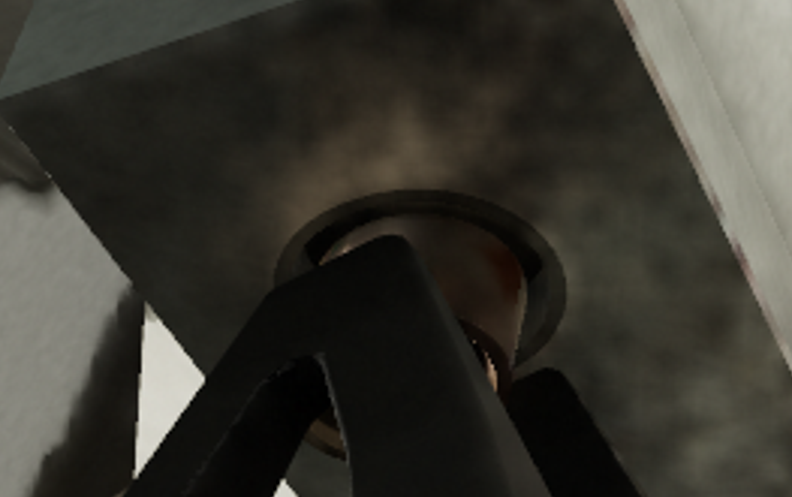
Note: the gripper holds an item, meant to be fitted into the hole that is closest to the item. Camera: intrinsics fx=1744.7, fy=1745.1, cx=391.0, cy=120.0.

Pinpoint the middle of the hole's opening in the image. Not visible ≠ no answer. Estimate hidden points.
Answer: (418, 294)
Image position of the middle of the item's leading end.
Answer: (419, 287)
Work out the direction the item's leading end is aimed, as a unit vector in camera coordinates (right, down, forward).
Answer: [0.09, -0.64, 0.76]
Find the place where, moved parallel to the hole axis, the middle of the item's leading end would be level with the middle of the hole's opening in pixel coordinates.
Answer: (419, 282)
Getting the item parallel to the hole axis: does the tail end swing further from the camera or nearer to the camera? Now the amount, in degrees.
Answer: further, 1°
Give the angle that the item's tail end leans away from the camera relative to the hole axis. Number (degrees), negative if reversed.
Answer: -1
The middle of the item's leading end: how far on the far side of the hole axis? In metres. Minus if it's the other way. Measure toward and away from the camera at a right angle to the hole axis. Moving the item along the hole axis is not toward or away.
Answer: -0.002
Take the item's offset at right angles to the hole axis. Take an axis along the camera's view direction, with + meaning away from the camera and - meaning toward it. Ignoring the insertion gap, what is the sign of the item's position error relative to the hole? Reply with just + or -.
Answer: -
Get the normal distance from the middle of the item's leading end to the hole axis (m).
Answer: 0.002 m
